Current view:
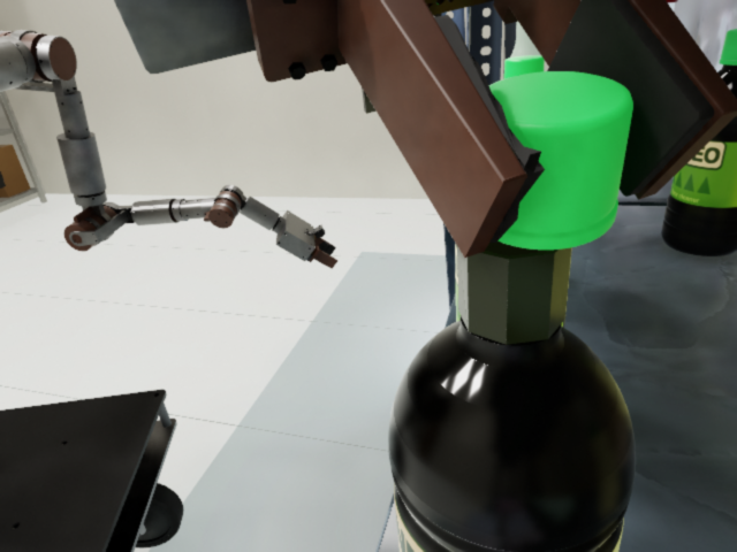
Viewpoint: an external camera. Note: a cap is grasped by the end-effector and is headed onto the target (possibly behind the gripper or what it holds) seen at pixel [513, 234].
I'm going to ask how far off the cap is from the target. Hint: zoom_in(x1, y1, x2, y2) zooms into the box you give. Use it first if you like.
zoom_in(390, 10, 700, 320)
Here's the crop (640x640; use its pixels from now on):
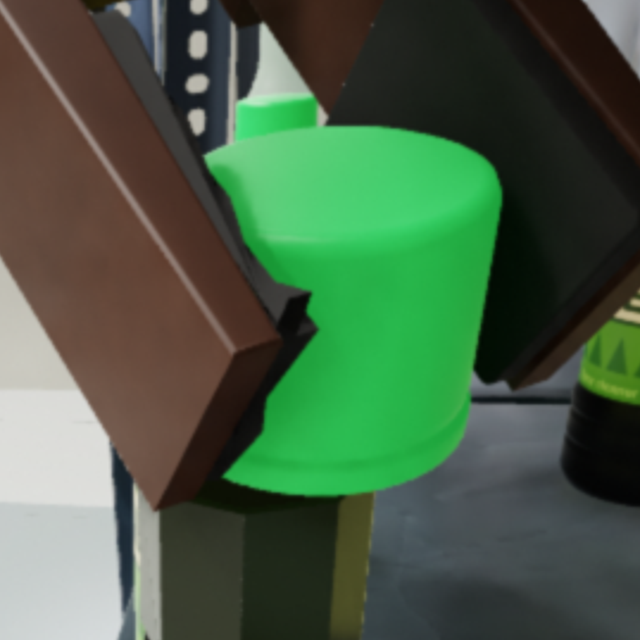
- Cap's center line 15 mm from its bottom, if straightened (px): [317, 267]
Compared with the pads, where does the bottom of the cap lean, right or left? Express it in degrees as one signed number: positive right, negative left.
-0.4
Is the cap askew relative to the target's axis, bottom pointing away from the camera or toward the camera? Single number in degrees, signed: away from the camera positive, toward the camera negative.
+11.5
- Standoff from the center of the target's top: 5.9 mm
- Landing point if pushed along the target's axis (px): [304, 462]
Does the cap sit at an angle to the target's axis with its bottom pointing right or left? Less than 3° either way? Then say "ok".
ok
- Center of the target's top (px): [253, 464]
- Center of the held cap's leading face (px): [308, 410]
